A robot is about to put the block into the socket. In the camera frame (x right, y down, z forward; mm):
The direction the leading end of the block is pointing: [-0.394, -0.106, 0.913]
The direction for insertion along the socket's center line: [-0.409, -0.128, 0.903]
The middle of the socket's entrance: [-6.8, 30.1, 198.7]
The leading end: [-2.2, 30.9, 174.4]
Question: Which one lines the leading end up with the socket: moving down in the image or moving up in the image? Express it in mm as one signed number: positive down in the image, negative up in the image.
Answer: 3

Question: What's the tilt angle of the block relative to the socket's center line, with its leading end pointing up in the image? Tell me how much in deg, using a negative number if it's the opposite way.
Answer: -1

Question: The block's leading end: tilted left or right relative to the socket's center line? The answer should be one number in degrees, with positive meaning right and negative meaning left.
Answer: 1

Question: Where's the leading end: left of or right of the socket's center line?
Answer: left
